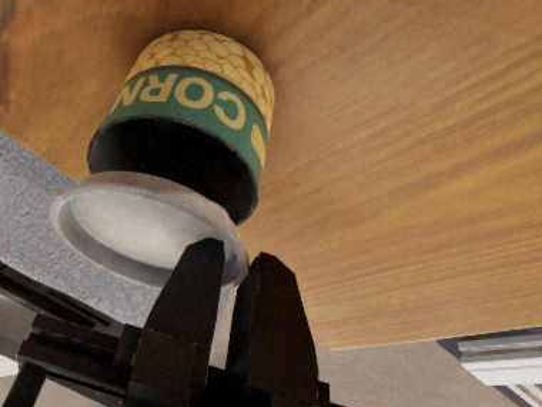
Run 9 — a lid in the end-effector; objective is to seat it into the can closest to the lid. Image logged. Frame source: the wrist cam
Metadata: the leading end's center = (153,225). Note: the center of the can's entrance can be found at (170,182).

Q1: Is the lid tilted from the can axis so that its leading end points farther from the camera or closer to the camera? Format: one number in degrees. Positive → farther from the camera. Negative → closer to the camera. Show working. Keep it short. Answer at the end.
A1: If it were straight, the lid would be seen about 59° from end-on
It's seen about 63° from end-on
Its tail end leans 63 - 59 = 4° farther from the camera, so its leading end points closer to the camera
Final answer: -4
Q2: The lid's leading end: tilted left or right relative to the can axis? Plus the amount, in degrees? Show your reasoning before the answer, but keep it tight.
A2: Leading end at (153,225)
10 mm back along its center line: (144,252)
If it were straight, that would be at (144,251)
The difference has a component of 0.5 px right
At about 3.11 px/mm, that's 0.5 / 3.11 = 0.2 mm
Its tail end leans asin(0.2 / 10) = 1° that way, so its leading end points left
Final answer: Left, 1°
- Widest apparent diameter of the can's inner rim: 170 px
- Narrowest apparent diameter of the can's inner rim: 104 px
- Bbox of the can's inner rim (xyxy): [91, 118, 254, 232]
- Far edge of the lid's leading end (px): (141,259)
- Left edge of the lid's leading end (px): (69,197)
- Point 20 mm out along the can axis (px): (154,227)
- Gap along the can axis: 19.6 mm
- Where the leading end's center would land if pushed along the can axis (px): (169,182)
